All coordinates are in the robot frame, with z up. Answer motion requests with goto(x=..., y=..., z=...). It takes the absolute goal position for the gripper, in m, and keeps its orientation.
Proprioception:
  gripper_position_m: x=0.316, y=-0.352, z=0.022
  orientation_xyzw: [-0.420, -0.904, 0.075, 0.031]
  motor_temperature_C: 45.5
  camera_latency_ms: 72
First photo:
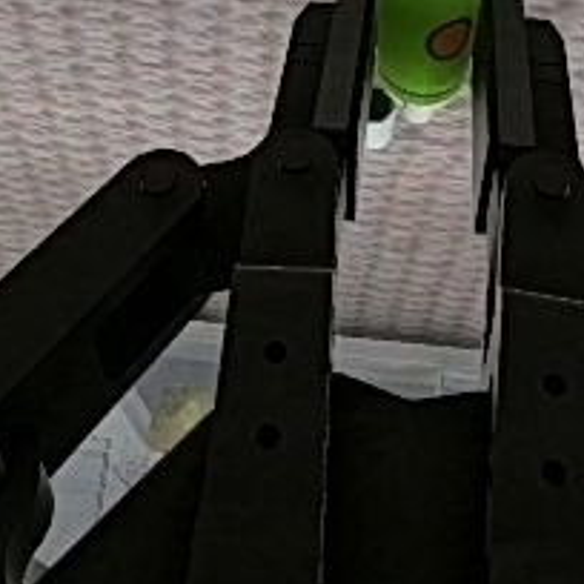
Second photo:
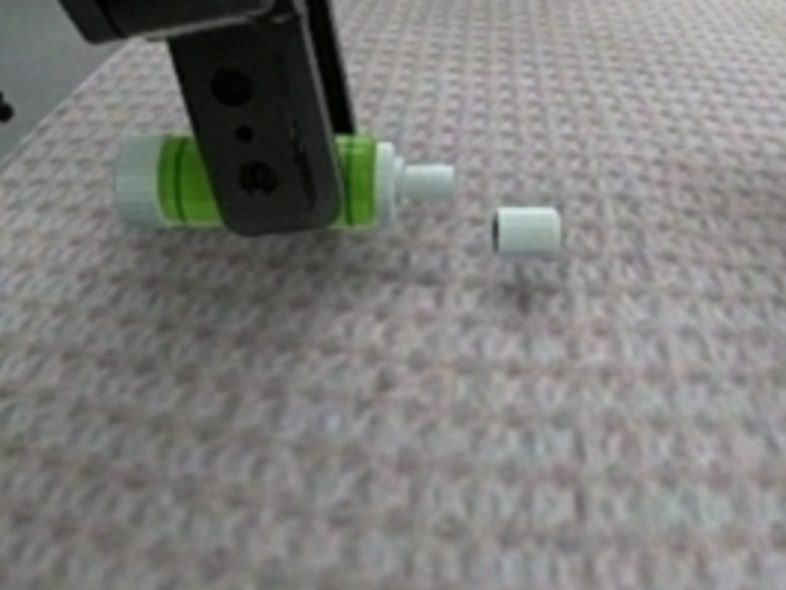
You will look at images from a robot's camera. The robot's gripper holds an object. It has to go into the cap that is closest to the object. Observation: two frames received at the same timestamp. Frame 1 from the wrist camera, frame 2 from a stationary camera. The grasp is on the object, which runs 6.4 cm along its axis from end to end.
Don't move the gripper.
goto(x=0.316, y=-0.352, z=0.022)

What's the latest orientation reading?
[-0.420, -0.904, 0.075, 0.031]
